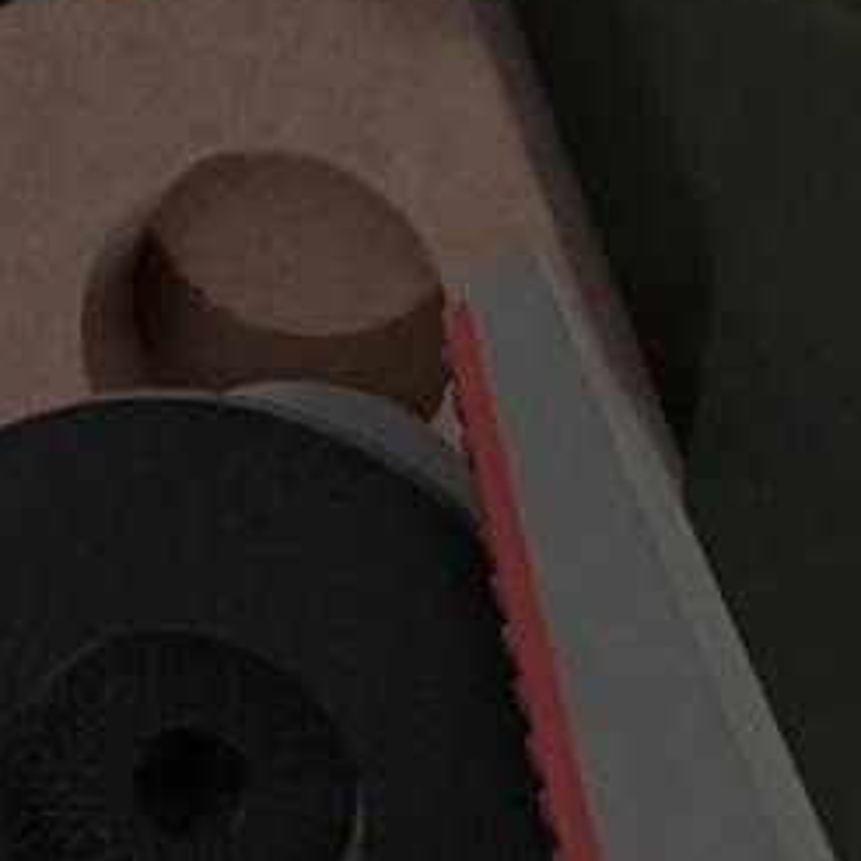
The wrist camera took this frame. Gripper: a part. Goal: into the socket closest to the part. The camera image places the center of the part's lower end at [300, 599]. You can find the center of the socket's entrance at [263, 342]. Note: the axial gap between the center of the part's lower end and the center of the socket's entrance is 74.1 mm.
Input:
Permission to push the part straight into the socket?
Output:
No. Move the part 18.0 mm to the left and 5.8 mm toward the top of the picture. Then push it straight in.
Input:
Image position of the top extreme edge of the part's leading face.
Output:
[303, 379]
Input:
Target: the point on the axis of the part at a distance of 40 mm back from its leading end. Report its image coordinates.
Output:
[192, 781]
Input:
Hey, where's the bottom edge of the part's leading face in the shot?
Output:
[297, 804]
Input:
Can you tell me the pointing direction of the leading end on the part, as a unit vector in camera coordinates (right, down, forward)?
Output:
[0.21, -0.33, 0.92]
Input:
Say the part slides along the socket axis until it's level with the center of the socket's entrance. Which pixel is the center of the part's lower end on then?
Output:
[420, 400]
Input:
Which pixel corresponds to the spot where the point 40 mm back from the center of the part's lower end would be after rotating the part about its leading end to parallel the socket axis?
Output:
[189, 783]
